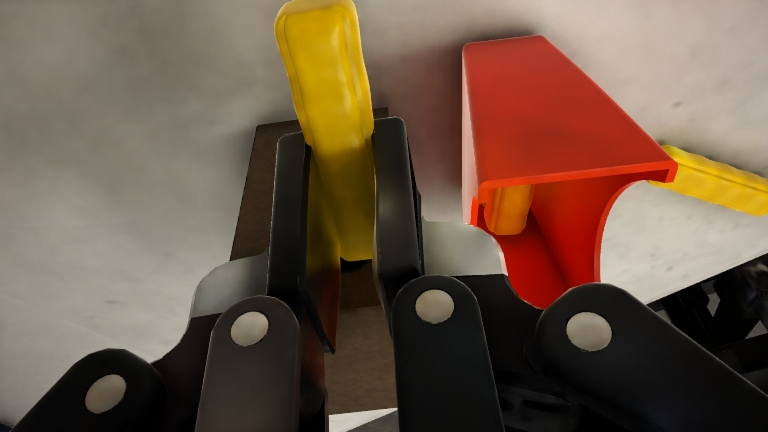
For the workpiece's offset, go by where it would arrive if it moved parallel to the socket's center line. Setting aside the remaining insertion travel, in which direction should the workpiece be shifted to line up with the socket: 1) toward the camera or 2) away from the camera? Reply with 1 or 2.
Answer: 2

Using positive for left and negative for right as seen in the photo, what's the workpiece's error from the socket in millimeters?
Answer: -5.5 mm

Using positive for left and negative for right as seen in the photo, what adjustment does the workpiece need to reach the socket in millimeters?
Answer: +5.5 mm

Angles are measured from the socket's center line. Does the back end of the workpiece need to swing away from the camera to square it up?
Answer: No

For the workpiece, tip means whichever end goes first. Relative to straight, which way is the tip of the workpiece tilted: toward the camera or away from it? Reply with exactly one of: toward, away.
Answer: toward
